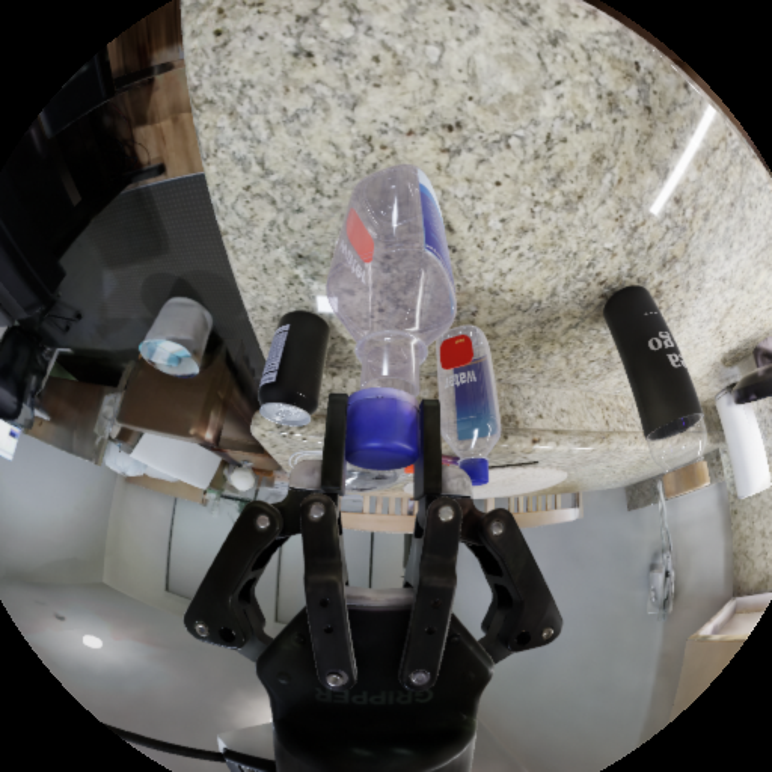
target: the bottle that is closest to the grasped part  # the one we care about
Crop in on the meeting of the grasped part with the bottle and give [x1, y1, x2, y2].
[280, 330, 440, 490]
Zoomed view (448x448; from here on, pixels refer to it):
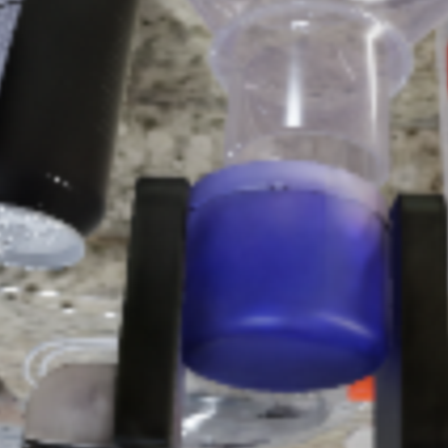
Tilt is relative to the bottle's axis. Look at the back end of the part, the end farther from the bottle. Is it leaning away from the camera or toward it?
Toward it
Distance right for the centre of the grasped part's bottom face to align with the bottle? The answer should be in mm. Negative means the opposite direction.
2.9
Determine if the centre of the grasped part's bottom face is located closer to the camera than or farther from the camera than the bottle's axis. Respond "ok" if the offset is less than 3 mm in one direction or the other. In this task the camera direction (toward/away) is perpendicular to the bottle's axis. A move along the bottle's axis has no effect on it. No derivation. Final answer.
ok
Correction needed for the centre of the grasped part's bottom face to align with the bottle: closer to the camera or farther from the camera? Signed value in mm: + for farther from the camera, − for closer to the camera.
-0.6
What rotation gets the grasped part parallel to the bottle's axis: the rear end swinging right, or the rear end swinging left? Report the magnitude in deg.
1.2° left
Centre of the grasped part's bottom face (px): [284, 214]
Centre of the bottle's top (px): [306, 169]
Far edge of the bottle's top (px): [303, 206]
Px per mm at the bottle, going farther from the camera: 3.1
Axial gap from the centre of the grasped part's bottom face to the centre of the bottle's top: 7.3 mm
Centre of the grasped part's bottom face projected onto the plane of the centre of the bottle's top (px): [286, 170]
